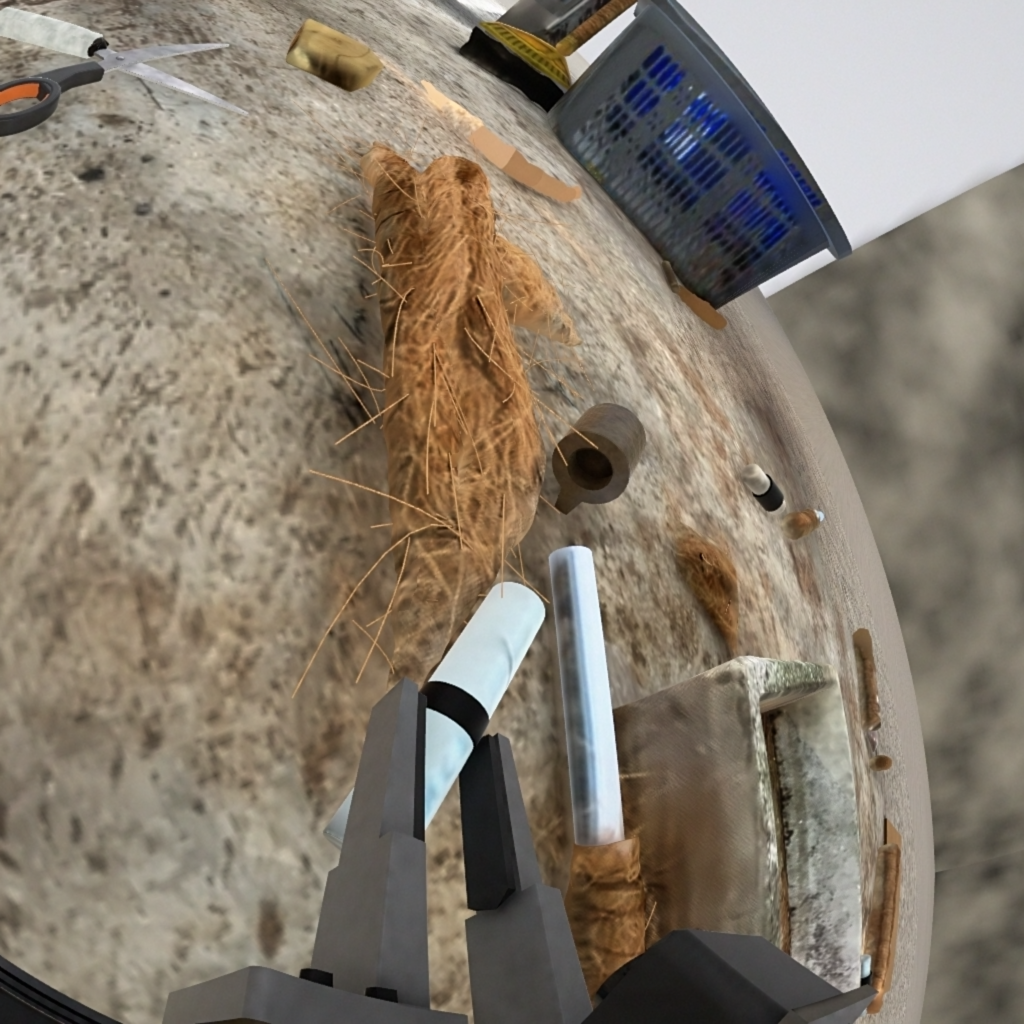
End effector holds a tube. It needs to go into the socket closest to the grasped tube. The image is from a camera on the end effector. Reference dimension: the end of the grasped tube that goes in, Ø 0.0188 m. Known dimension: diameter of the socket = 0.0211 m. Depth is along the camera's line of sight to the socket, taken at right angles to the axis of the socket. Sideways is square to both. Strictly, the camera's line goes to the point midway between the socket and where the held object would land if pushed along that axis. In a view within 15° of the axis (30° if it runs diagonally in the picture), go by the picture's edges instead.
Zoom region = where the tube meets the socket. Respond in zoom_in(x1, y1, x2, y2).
zoom_in(260, 350, 690, 780)
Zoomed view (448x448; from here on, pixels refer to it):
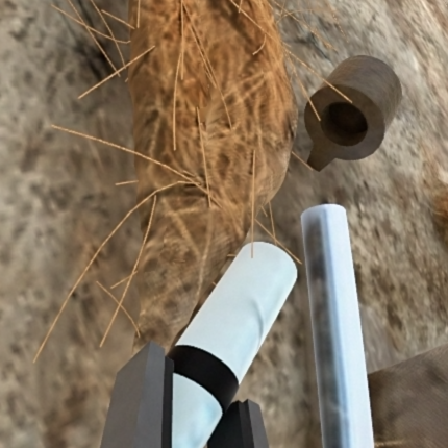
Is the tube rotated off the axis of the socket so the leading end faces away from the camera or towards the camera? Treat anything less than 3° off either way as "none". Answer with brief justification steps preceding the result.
Leading end at (268, 265)
50 mm back along its center line: (188, 394)
If it were straight, that would be at (184, 393)
The difference has a component of 1.4 px towards the camera
At about 1.66 px/mm, that's 1.4 / 1.66 = 0.8 mm
Its tail end leans asin(0.8 / 50) = 1° that way, so its leading end points away from the camera
Answer: none
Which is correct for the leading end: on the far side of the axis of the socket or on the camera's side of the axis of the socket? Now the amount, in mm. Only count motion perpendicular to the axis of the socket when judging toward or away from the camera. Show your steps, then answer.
Leading end at (268, 265), socket at (343, 124)
Gap along the axis ≈ 86.5 mm
Pushed straight in, it lands at (350, 133)
Its miss has a component of 4.0 px away from the camera
Scale that way ≈ 1.99 px/mm
Offset = 4.0 / 1.99 = 2.0 mm
Answer: far side, 2.0 mm
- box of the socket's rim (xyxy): [319, 101, 367, 146]
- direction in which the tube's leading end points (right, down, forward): [0.39, -0.51, 0.77]
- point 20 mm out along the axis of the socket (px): (328, 146)
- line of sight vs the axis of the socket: 32°
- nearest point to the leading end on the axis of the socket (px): (257, 253)
